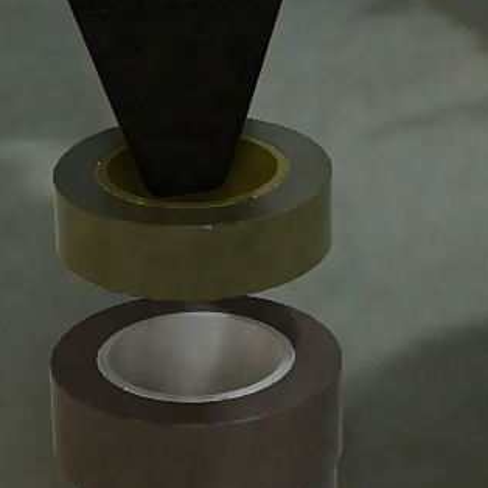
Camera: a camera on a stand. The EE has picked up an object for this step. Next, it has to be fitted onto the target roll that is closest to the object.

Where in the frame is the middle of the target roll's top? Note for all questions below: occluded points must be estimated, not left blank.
(195,354)

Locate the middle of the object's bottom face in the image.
(195,242)

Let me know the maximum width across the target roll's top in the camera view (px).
292

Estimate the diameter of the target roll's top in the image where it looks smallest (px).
133

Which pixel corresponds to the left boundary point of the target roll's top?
(48,359)

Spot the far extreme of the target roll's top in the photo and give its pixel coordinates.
(193,290)

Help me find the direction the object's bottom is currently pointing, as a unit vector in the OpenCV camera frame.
[0.02, 0.89, 0.45]

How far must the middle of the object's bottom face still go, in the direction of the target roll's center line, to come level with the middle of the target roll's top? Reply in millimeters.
19.3 mm

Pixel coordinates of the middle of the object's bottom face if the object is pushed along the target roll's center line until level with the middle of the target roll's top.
(198,367)

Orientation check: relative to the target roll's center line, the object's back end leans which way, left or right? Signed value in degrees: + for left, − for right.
0

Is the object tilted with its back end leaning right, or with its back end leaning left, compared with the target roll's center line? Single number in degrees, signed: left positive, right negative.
0

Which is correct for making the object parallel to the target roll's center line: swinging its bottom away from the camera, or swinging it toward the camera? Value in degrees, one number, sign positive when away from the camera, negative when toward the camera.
0

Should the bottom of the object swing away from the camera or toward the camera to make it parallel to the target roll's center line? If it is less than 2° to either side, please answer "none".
none

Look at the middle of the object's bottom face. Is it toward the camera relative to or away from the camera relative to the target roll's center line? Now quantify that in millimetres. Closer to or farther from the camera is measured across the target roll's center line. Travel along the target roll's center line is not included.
3.7 mm toward

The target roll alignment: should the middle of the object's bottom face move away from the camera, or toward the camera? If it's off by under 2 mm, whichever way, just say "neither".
away

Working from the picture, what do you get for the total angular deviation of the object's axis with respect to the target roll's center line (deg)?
1
